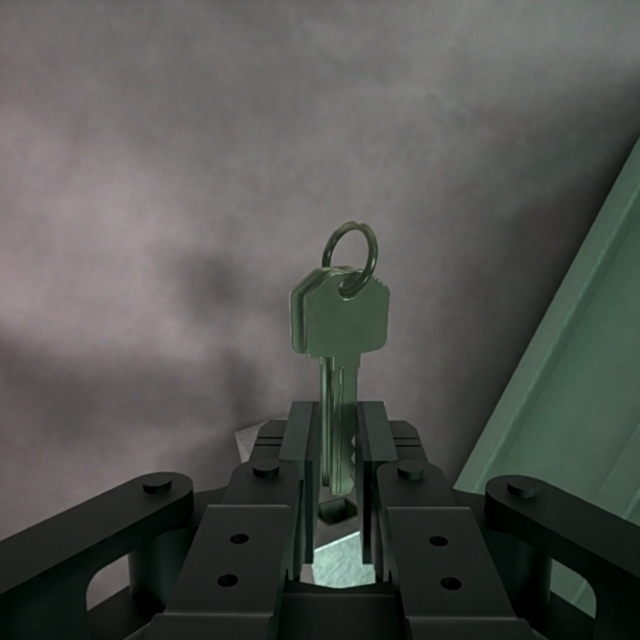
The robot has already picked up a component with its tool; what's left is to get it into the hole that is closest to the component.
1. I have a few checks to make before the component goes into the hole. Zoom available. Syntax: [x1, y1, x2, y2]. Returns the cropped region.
[260, 390, 440, 570]
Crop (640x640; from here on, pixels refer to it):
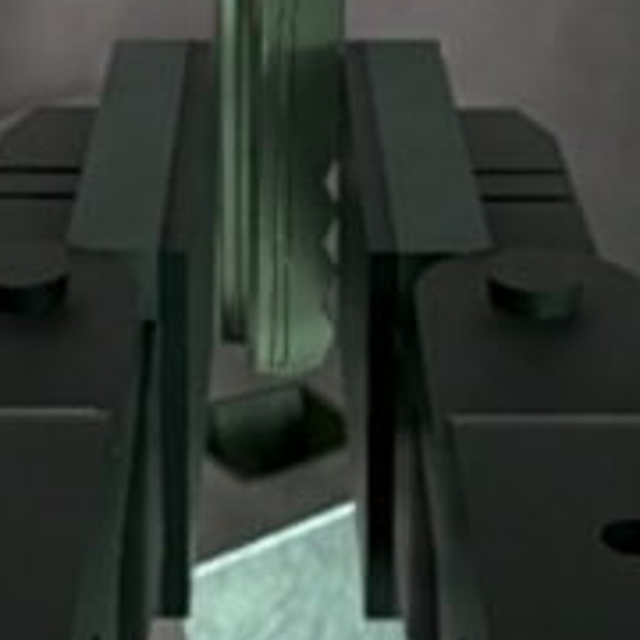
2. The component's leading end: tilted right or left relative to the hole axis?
Left
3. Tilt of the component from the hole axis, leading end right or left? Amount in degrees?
9° left
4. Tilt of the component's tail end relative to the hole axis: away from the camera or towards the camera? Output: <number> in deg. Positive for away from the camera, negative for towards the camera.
-1
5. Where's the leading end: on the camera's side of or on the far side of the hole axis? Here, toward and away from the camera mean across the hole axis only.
Far side
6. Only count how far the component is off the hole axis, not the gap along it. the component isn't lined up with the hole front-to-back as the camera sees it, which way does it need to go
forward, toward the camera
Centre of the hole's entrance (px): (268, 429)
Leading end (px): (269, 357)
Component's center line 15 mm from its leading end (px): (272, 181)
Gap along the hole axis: 0.005 m
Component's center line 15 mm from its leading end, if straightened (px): (240, 181)
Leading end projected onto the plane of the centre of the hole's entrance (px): (278, 407)
